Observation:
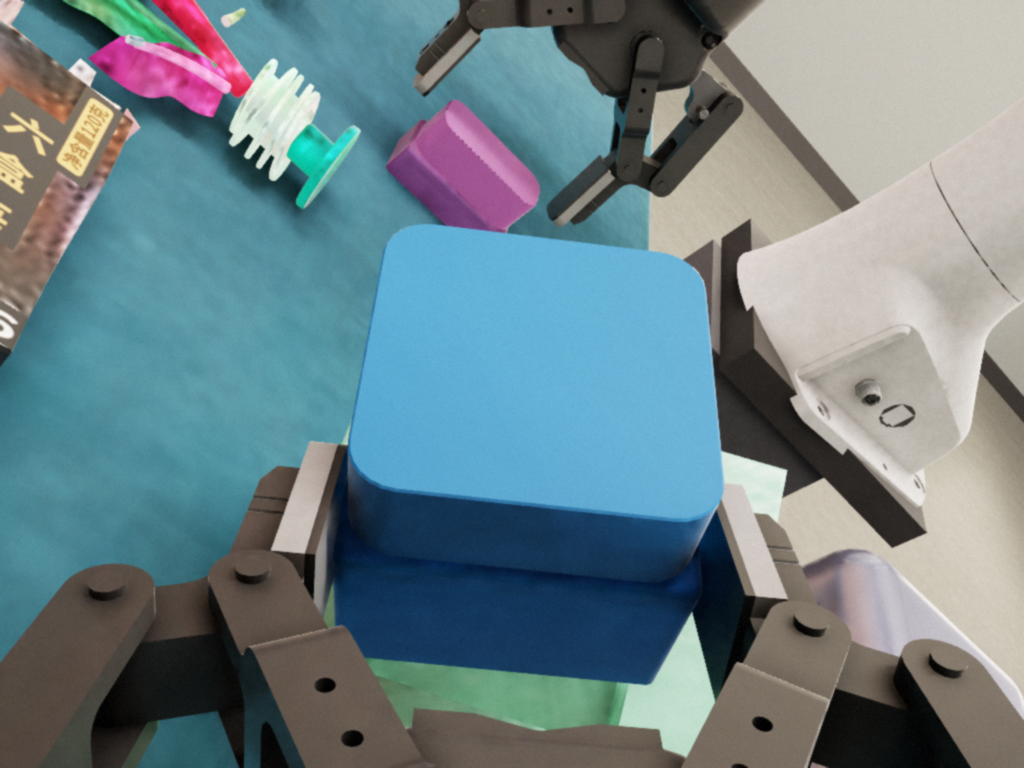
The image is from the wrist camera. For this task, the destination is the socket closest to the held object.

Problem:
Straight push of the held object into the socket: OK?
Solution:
No. Tilt the held object's back end 3 degrees left and 12 degrees toward the camera, pivoting on its leading end. Turn it 13 degrees clockwise, as seen from its back end. Shift the held object 2.8 mm right. Then push it straight in.

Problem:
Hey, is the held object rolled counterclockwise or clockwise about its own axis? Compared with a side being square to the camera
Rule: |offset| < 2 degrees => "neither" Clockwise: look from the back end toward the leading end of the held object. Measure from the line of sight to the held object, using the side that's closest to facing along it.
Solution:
counterclockwise
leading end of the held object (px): [504, 531]
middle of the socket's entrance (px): [511, 568]
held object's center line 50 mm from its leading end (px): [535, 391]
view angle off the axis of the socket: 18 degrees
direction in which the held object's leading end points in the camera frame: [-0.12, 0.62, 0.77]
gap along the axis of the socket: 23.1 mm
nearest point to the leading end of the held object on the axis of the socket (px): [516, 535]
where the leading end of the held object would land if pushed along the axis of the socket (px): [500, 563]
